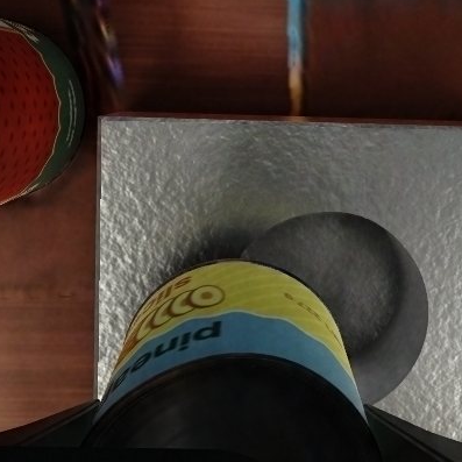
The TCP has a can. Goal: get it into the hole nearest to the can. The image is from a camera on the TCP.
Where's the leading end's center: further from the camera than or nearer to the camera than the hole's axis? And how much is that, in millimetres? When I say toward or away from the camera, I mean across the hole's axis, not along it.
Further, 4.3 mm

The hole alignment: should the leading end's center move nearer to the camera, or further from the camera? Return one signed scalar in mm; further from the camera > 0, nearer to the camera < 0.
-4.3

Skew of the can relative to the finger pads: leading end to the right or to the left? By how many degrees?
Right, 0.3°

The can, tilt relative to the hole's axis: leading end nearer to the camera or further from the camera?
Nearer

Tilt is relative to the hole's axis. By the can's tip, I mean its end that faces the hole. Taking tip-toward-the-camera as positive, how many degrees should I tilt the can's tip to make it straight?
-3.9 degrees

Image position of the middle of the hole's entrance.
[324, 315]

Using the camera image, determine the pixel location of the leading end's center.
[234, 366]

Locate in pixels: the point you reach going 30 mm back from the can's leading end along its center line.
[230, 432]

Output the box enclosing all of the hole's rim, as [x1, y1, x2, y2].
[220, 212, 428, 417]

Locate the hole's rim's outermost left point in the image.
[220, 334]

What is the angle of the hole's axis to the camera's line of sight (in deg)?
22.4°

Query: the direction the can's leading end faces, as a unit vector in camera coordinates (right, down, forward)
[-0.02, -0.13, 0.99]

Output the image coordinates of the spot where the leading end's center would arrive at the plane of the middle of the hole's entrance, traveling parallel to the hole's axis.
[234, 345]
